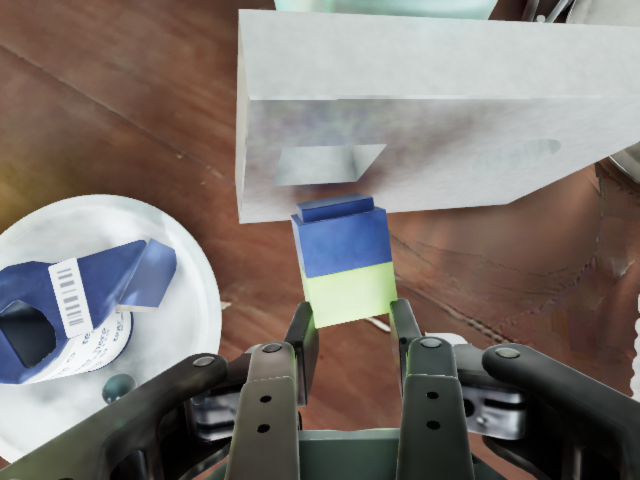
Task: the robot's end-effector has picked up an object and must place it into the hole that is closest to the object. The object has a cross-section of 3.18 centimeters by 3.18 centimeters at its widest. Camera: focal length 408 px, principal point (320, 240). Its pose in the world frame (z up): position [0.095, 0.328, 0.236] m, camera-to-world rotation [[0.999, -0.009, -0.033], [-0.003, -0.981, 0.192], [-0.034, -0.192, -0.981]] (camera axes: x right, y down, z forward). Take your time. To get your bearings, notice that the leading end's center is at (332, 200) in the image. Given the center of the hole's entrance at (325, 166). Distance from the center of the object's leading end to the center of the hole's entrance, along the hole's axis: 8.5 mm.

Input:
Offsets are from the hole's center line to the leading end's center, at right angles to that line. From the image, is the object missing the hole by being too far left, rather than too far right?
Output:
No

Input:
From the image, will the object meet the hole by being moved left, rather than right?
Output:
Yes

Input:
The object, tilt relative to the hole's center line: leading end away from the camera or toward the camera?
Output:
toward

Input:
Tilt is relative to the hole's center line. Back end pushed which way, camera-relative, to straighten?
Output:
Toward the camera.

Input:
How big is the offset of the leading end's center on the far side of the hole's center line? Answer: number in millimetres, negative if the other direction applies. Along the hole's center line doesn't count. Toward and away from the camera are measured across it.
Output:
14

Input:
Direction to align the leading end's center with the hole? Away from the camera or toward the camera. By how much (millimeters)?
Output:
toward, 14 mm

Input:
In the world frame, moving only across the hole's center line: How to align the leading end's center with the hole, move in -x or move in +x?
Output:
-x

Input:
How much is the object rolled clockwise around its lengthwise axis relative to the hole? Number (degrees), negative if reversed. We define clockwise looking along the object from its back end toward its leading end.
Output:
-7

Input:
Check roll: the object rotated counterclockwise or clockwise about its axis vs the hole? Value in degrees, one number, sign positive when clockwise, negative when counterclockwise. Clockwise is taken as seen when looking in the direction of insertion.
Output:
-7

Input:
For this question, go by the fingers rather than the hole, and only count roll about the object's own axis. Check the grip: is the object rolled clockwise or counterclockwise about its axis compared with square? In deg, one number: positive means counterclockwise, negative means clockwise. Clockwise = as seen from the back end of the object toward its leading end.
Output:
-14

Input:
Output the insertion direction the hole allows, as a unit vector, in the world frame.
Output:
[-0.13, 0.99, 0.00]

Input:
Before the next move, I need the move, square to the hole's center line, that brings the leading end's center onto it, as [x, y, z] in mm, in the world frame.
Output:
[-1.4, -0.2, 14.1]

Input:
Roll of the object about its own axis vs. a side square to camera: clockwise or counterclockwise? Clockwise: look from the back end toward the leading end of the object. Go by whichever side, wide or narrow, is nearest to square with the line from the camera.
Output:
clockwise
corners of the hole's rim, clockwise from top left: (283, 147), (387, 144), (356, 181), (272, 186)
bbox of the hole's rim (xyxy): [272, 144, 387, 186]
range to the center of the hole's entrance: 14.7 cm
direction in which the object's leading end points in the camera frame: [-0.16, -0.97, -0.20]
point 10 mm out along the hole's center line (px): (328, 193)
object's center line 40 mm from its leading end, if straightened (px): (347, 305)
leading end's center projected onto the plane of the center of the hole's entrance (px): (329, 179)
